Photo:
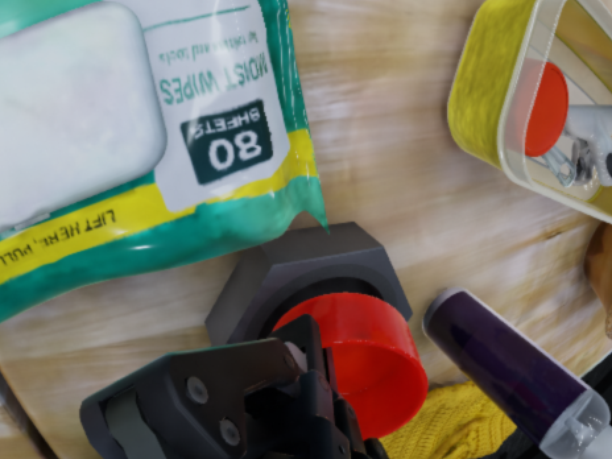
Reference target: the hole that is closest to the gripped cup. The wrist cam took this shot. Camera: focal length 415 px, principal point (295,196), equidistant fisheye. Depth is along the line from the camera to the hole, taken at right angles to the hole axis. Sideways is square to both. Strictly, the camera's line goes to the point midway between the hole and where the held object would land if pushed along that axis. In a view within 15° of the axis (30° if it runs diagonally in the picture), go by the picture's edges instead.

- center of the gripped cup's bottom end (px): (339,347)
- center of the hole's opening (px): (324,338)
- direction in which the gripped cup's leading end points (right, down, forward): [0.02, -0.38, 0.93]
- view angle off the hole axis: 47.4°
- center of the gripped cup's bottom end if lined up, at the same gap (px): (339,359)
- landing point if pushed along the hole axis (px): (324,326)
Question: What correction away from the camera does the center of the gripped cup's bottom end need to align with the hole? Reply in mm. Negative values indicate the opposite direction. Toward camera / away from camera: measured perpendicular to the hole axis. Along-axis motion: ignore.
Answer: 8.0
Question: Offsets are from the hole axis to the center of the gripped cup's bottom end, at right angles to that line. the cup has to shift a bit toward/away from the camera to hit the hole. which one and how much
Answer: away, 8.0 mm
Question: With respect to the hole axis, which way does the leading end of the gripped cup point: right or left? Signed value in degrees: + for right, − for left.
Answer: 19.6
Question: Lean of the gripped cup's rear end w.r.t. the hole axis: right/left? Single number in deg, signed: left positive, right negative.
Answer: 19.6
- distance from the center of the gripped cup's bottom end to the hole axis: 8.8 mm
